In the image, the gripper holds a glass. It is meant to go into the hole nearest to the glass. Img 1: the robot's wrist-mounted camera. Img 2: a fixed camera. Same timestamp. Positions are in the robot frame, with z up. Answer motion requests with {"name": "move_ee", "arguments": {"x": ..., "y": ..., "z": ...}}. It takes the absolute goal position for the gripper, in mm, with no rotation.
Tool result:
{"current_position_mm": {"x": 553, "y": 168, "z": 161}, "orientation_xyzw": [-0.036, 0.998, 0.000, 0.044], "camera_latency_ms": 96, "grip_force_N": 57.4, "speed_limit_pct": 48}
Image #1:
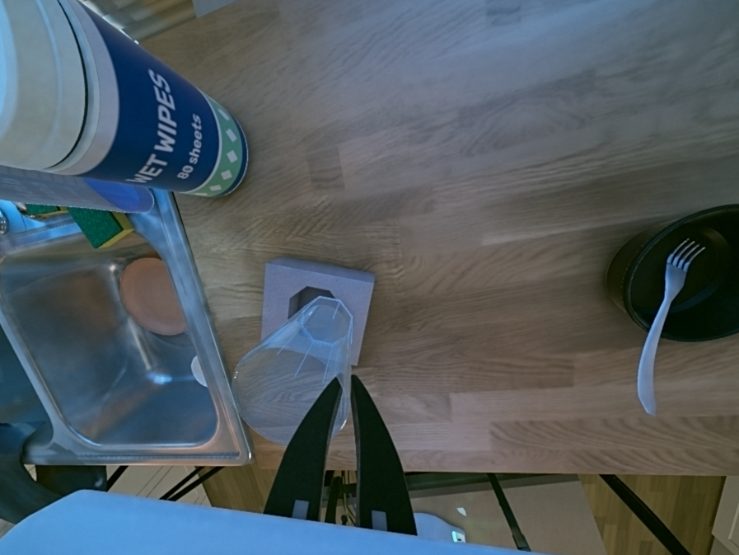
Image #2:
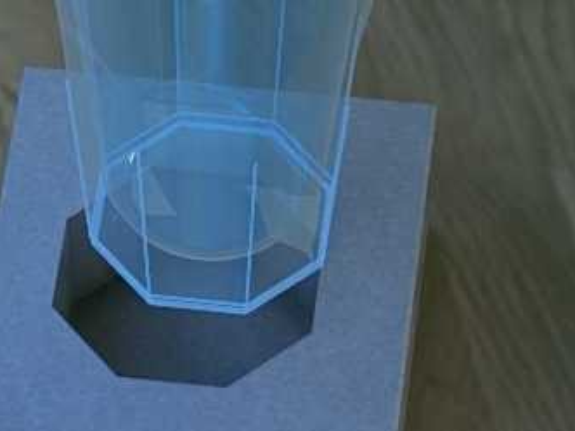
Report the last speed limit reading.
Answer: 48%

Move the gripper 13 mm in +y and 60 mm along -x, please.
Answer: {"name": "move_ee", "arguments": {"x": 493, "y": 181, "z": 161}}

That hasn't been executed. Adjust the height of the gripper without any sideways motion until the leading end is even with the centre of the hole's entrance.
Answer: {"name": "move_ee", "arguments": {"x": 553, "y": 168, "z": 158}}
